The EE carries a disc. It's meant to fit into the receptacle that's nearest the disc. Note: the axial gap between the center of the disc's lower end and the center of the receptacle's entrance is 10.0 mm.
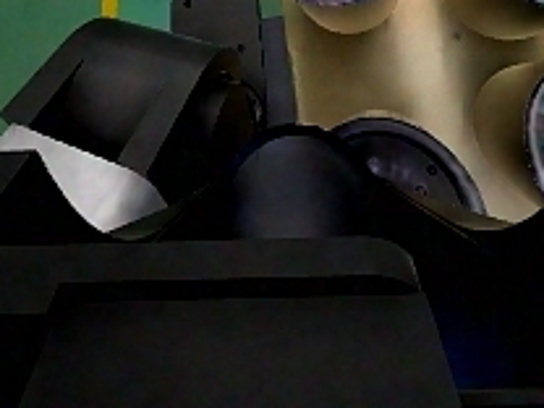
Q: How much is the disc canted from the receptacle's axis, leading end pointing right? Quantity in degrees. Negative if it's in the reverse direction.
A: -13
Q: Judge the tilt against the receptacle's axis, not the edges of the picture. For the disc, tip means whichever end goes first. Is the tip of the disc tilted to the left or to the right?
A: The tip is tilted to the left.
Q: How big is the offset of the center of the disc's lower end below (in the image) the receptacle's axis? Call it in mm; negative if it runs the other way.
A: -5.0
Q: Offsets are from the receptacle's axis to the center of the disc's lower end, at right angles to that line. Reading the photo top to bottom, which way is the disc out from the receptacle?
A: Toward the top
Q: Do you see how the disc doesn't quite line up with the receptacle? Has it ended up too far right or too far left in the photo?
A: It's ended up too far left.
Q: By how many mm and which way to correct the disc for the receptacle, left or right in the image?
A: 30.9 mm right
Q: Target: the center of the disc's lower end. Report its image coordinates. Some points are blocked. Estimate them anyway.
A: [297, 207]
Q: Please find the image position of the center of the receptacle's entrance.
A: [385, 222]
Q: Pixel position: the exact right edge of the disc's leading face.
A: [377, 209]
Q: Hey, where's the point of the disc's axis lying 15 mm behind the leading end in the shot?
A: [299, 218]
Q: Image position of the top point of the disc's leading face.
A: [295, 122]
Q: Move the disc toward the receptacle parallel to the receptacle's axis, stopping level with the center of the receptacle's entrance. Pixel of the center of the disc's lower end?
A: [302, 201]
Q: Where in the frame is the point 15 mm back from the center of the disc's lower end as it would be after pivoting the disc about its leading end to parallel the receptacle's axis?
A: [289, 219]
